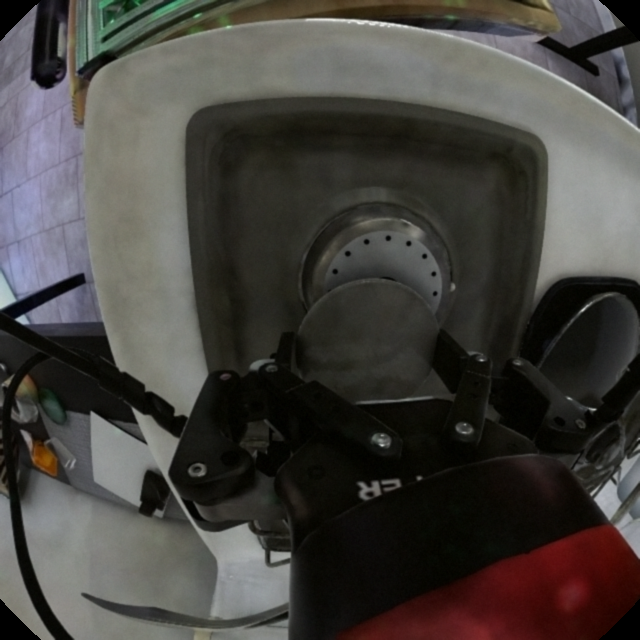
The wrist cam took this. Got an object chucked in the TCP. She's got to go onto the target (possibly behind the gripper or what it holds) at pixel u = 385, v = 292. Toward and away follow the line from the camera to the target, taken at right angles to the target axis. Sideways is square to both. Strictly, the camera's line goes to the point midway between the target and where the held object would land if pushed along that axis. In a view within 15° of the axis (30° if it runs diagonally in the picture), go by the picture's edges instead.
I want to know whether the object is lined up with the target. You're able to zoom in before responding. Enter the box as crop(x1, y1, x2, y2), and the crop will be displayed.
crop(190, 160, 500, 470)
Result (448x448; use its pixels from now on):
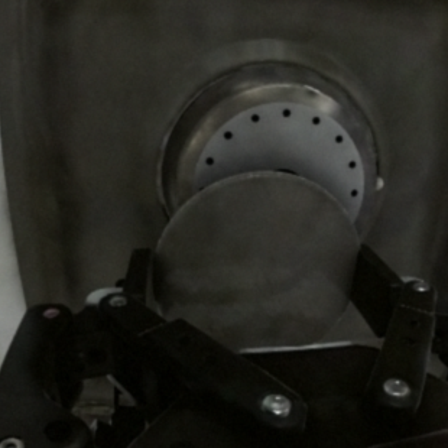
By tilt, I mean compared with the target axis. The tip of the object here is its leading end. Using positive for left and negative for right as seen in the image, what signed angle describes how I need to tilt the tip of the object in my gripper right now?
-2°
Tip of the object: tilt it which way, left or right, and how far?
2° to the right
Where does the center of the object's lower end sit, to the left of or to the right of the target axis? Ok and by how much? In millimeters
21.6 mm left
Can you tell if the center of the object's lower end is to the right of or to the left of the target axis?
Left
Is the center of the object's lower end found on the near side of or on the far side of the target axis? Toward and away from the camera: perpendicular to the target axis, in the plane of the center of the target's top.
Far side
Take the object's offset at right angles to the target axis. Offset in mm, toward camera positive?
-23.3 mm
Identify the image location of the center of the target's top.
(282, 192)
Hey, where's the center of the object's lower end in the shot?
(259, 275)
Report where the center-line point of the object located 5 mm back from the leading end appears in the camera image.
(262, 281)
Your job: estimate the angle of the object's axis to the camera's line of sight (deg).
29
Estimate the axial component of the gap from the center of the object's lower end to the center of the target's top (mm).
8.9
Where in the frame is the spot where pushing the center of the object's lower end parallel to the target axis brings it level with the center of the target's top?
(256, 264)
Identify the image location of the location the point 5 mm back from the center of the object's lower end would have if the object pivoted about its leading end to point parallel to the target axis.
(261, 281)
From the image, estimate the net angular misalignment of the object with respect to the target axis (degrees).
2
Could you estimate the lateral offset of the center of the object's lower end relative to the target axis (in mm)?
31.8
